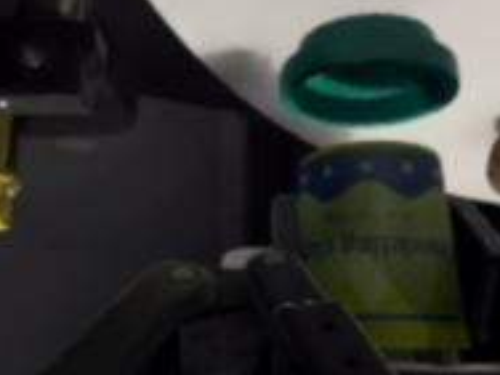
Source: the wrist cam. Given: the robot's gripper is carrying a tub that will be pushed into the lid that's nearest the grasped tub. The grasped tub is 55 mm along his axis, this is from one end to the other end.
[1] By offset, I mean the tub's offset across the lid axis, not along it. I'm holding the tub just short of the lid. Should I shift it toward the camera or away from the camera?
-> I should shift it away from the camera.
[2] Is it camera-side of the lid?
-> Yes.
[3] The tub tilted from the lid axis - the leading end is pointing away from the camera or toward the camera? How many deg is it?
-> 0°
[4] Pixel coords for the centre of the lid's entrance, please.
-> (367, 98)
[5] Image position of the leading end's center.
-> (368, 160)
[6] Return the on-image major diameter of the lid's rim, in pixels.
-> 153
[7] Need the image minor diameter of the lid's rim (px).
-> 58
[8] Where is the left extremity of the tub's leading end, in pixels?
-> (300, 163)
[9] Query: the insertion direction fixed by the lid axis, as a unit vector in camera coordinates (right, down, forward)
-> [0.02, -0.97, 0.25]
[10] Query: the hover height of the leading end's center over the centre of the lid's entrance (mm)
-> 20.7
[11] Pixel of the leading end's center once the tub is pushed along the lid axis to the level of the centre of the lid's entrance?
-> (366, 89)
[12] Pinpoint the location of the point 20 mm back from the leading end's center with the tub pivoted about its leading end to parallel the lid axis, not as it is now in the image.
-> (370, 233)
